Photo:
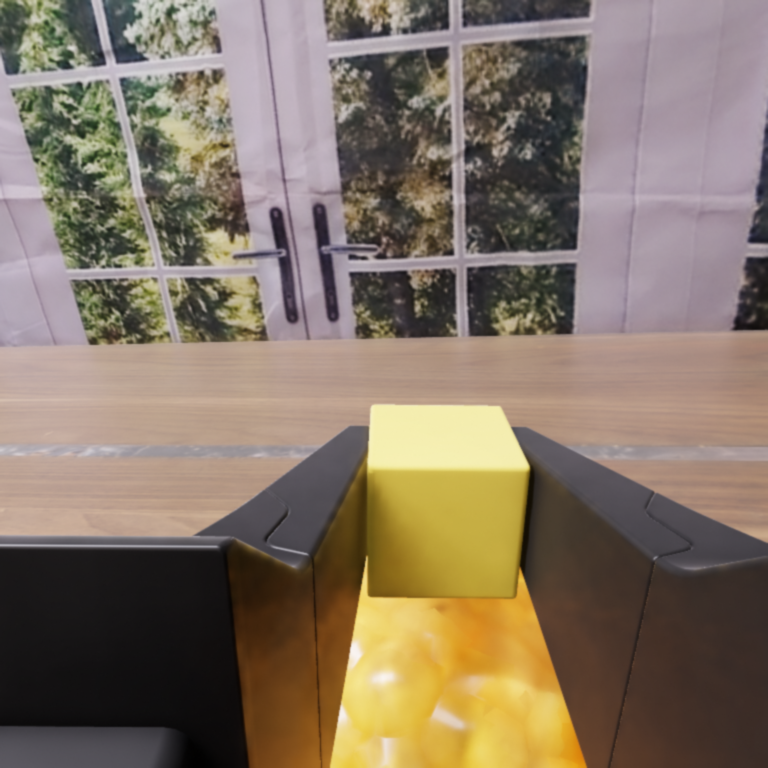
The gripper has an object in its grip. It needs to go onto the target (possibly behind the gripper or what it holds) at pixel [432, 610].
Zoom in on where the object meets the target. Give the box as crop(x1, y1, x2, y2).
crop(270, 350, 630, 710)
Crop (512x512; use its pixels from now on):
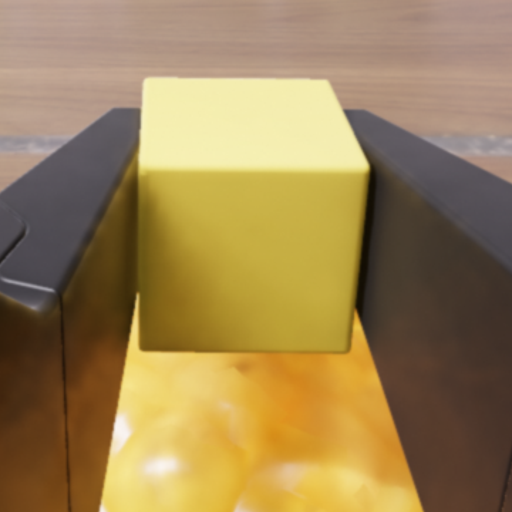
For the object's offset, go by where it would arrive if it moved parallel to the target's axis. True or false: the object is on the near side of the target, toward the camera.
True
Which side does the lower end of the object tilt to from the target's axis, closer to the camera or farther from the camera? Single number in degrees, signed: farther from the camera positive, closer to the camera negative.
-1
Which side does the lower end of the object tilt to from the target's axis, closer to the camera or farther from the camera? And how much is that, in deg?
1 degree closer
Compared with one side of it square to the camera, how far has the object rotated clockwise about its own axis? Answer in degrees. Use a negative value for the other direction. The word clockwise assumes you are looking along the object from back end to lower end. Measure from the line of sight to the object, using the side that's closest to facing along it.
-6
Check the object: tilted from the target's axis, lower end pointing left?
yes
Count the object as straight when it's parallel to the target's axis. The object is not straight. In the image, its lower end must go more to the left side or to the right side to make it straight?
right
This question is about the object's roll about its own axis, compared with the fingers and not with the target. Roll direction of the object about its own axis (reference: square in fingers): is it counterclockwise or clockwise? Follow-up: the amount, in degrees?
0 degrees
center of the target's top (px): (231, 370)
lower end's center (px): (236, 290)
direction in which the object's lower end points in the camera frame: [-0.01, 0.94, 0.35]
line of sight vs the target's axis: 48 degrees
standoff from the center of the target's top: 16.4 mm
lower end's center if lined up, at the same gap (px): (225, 273)
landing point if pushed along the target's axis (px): (241, 389)
